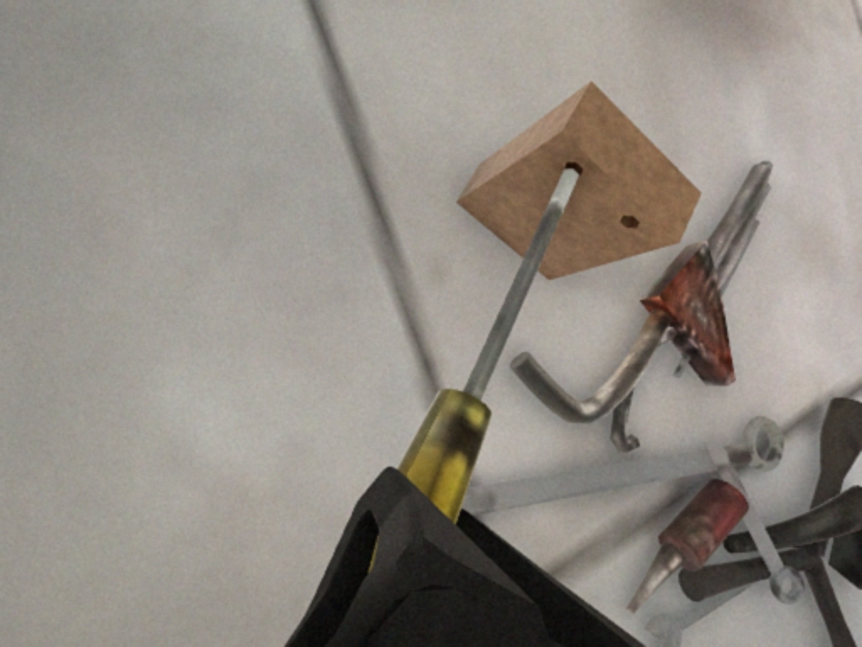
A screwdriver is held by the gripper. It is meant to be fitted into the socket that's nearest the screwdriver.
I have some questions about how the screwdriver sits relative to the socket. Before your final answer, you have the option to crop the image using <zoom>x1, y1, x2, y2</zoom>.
<zoom>480, 90, 650, 260</zoom>
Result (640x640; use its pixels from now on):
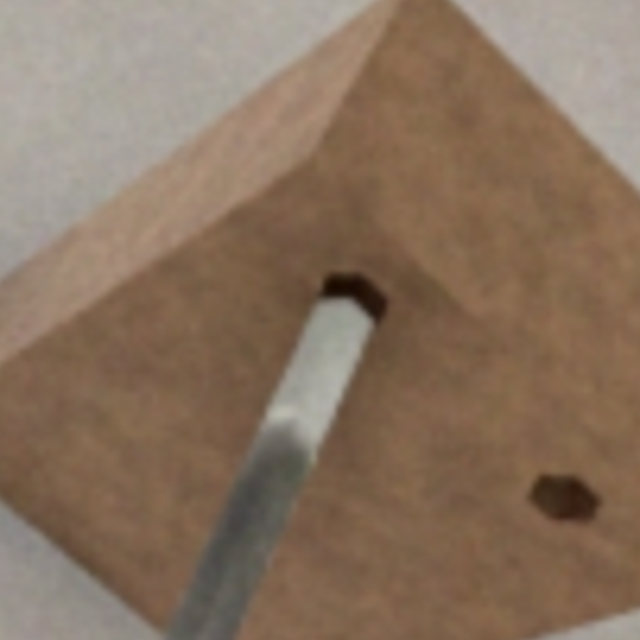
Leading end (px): (341, 321)
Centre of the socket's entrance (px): (351, 300)
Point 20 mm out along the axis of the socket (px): (266, 453)
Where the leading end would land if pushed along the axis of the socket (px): (353, 299)

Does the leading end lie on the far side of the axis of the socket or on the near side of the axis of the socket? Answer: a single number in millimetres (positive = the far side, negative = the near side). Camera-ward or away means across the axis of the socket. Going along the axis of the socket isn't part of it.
-0.2

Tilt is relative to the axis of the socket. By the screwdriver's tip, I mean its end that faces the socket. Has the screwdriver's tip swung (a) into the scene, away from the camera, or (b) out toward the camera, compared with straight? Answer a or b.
a

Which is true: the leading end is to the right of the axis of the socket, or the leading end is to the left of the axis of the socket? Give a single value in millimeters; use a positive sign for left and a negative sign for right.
-0.2

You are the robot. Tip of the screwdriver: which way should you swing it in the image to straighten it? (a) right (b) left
a

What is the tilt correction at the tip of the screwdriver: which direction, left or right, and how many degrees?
Right, 4°
